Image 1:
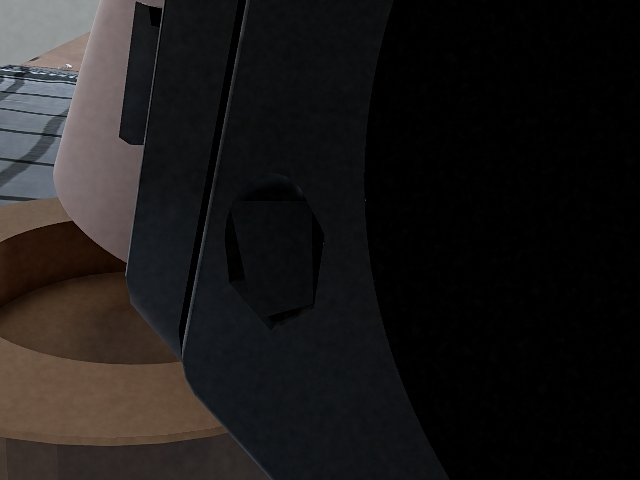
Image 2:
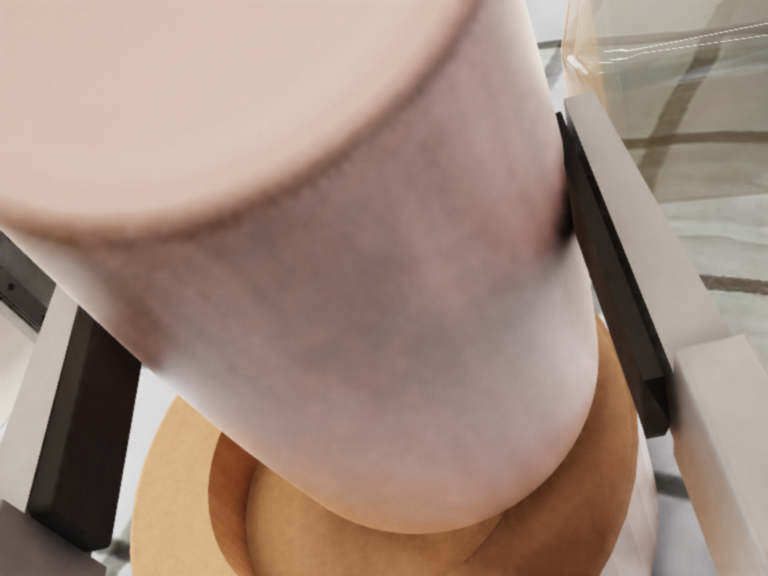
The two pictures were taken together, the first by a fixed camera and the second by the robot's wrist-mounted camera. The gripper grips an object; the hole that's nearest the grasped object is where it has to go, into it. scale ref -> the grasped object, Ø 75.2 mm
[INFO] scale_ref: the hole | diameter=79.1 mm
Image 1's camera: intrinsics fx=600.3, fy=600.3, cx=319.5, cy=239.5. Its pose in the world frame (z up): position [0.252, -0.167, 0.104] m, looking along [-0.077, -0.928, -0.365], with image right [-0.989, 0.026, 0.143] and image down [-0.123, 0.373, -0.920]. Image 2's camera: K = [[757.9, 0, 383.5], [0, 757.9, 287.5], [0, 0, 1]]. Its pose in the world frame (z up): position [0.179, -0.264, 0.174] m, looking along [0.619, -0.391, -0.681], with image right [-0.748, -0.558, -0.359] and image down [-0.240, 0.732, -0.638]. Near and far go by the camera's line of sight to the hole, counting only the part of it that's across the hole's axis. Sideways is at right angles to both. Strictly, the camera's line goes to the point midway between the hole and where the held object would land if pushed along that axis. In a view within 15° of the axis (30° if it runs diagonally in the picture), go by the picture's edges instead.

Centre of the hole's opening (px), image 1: (144, 273)
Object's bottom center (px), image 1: (202, 203)
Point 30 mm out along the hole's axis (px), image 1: (149, 156)
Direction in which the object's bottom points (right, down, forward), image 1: [-0.39, 0.78, 0.49]
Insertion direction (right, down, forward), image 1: [-0.14, 0.92, 0.37]
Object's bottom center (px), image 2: (419, 354)
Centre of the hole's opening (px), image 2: (360, 437)
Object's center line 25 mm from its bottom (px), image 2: (392, 309)
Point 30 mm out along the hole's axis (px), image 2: (304, 362)
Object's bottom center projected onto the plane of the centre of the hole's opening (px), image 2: (439, 389)
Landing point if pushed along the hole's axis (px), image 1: (199, 250)

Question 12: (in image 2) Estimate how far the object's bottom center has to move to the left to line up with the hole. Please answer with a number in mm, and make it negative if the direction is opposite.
21.1

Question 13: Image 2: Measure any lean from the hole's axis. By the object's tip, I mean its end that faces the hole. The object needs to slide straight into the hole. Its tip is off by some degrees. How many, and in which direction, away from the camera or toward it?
18 degrees, away from the camera.

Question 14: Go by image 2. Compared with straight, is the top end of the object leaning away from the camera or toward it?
Toward
